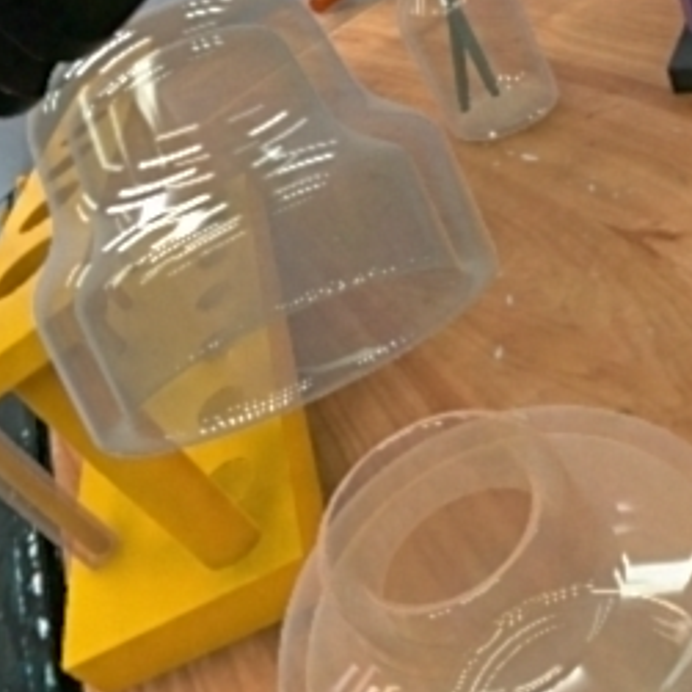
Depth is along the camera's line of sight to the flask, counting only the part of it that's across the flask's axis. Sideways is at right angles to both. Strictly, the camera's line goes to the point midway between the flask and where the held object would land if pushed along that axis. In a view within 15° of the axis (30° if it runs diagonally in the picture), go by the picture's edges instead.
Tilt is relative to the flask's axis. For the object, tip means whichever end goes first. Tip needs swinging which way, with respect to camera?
Away from the camera.
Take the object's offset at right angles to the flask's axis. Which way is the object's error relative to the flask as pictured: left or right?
Left
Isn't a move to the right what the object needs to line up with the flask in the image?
Yes
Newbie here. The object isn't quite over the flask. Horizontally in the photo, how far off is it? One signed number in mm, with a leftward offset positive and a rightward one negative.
+1.5 mm
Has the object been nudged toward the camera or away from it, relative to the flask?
Away from it
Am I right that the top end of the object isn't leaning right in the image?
No
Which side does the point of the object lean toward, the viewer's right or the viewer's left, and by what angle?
The viewer's left, 11°
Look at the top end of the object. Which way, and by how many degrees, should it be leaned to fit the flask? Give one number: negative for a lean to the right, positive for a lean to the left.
+11°
